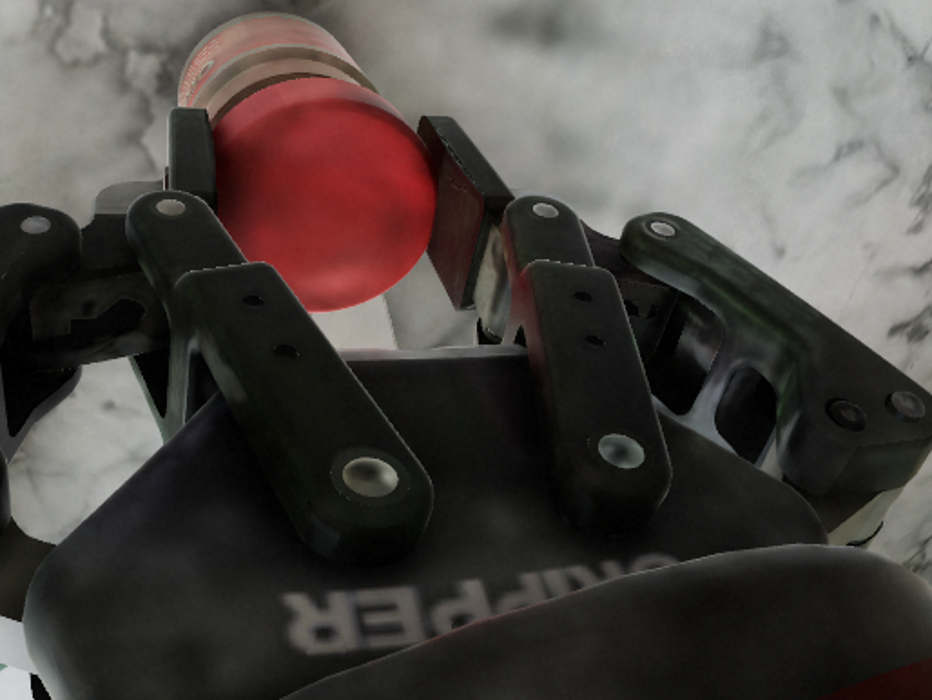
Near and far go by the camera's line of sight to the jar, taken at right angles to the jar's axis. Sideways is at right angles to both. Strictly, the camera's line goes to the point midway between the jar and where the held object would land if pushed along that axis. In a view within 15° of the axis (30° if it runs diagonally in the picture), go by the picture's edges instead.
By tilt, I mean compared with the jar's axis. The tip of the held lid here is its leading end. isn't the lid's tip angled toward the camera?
yes

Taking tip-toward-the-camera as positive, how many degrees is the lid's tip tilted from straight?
4 degrees

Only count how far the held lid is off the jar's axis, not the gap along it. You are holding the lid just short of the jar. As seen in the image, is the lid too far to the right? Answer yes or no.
Yes

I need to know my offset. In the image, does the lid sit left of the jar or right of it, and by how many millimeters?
Right of it, 1 mm
